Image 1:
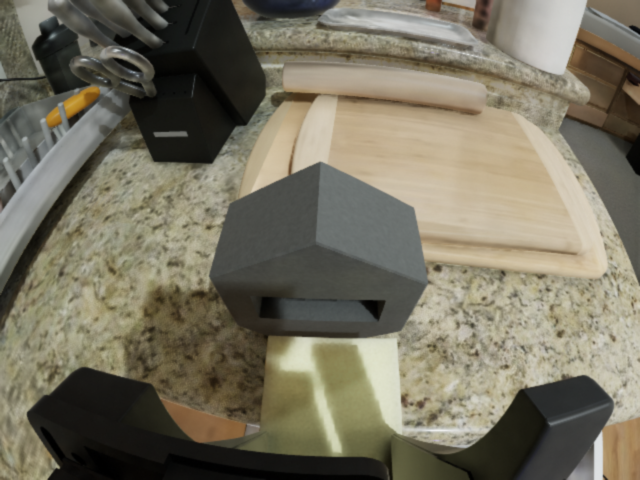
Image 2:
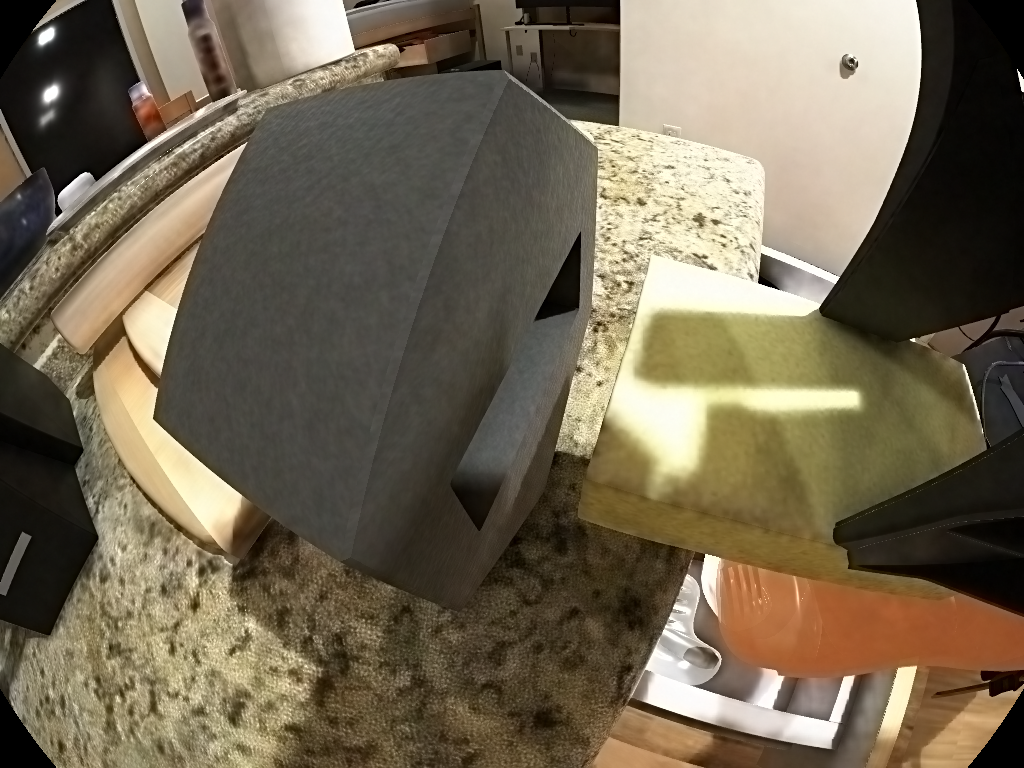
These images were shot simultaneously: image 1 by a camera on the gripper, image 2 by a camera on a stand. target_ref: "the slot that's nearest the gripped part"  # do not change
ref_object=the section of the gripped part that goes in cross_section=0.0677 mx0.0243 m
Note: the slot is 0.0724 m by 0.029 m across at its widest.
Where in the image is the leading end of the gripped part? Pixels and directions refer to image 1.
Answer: [332, 344]
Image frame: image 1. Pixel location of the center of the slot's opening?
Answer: [318, 310]
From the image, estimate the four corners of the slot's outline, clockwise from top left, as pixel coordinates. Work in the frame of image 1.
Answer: [249, 295], [386, 300], [378, 321], [259, 317]
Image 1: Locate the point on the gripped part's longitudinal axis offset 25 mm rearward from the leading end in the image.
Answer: [331, 388]
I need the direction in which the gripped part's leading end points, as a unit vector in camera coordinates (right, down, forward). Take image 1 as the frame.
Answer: [0.04, -0.79, 0.61]
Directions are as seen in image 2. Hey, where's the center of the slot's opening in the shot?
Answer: [535, 368]
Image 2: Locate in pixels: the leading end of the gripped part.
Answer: [620, 373]
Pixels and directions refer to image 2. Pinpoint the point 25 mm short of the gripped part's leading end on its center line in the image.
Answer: [719, 400]
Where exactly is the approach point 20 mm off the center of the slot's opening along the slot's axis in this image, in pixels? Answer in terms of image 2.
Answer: [621, 391]
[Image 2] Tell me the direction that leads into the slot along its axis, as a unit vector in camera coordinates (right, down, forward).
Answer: [-0.92, -0.26, 0.30]
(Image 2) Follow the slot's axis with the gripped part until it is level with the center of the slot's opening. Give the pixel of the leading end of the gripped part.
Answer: [548, 354]
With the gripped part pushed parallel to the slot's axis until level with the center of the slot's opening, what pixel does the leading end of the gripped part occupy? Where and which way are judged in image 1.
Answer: [333, 314]
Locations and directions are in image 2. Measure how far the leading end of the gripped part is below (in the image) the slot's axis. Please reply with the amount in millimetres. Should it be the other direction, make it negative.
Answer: -4
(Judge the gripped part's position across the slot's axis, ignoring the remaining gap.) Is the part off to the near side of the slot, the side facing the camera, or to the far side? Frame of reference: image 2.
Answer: far
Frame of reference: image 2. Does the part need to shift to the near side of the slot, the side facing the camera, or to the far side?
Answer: near
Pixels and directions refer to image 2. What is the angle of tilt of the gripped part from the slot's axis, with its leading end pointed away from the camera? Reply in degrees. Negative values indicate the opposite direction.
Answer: -1
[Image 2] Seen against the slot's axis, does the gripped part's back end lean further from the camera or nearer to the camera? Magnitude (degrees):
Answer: Further, 1 deg
